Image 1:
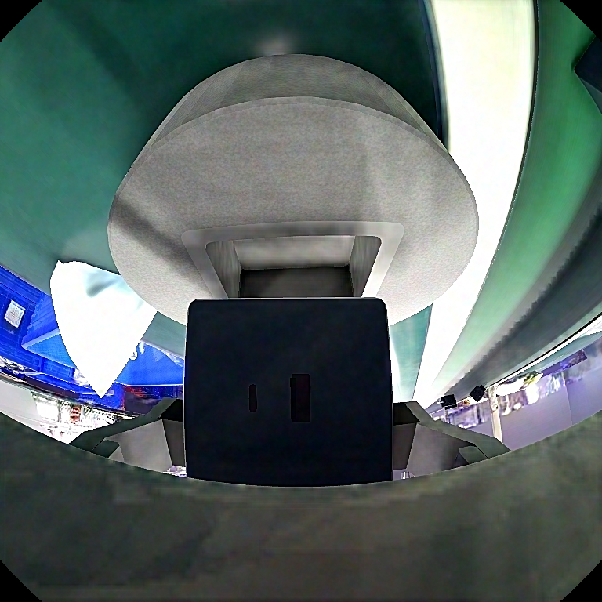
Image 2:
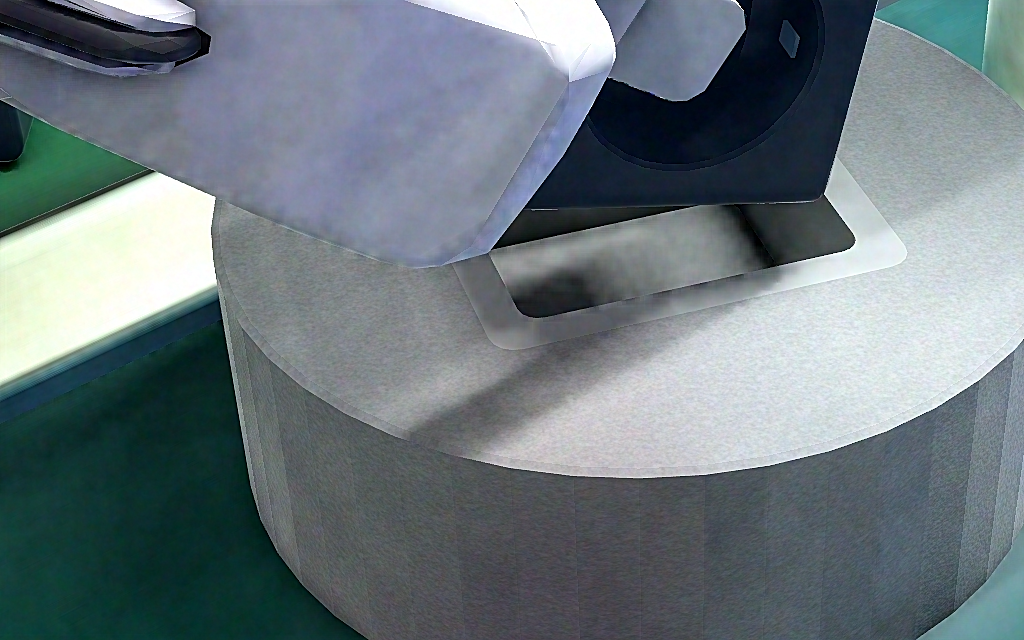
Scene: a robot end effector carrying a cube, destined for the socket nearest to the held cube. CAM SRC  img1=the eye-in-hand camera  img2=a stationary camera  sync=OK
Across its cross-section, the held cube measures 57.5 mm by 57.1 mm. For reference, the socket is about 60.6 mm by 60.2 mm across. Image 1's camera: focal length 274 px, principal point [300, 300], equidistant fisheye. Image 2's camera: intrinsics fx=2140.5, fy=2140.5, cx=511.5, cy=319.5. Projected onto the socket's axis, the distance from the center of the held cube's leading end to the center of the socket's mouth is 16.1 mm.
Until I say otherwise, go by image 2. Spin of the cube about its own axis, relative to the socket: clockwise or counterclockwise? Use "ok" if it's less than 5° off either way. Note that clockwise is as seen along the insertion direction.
ok

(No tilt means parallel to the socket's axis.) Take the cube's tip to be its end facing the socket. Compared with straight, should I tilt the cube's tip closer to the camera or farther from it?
Farther from the camera.

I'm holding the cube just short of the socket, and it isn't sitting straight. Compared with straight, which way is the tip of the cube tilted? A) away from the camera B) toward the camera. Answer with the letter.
B

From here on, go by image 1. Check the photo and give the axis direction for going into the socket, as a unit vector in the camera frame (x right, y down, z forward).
[-0.04, -0.89, 0.46]

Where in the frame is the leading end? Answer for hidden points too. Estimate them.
[288, 316]

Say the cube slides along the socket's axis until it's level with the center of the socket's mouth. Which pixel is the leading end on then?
[287, 279]

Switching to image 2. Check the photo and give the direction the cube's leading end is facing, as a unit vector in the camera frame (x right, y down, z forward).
[-0.14, 0.80, 0.58]

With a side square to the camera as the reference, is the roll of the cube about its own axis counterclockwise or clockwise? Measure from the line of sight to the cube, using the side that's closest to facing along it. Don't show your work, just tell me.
counterclockwise

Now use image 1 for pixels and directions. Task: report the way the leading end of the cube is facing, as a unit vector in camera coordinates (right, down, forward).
[-0.02, -0.96, 0.29]

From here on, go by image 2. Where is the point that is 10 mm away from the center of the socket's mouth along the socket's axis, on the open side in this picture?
[635, 140]

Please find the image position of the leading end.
[615, 124]

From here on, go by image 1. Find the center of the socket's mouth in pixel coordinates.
[295, 285]

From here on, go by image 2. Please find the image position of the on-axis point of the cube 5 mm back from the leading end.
[620, 99]

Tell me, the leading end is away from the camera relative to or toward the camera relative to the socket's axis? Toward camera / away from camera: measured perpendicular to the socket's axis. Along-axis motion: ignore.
toward

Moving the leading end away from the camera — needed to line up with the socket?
yes

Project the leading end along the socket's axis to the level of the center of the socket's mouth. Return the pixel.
[617, 201]

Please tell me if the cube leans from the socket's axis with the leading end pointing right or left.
left

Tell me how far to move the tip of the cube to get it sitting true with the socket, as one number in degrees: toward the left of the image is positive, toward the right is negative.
-11°

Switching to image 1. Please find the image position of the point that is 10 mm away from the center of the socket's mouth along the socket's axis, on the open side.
[295, 307]

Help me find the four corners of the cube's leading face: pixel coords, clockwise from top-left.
[191, 294], [383, 293], [347, 329], [231, 330]

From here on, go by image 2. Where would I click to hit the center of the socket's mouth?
[636, 187]

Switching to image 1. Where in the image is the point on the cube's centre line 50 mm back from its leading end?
[290, 453]

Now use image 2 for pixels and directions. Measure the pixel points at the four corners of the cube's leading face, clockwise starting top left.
[425, 45], [711, 43], [818, 209], [503, 218]
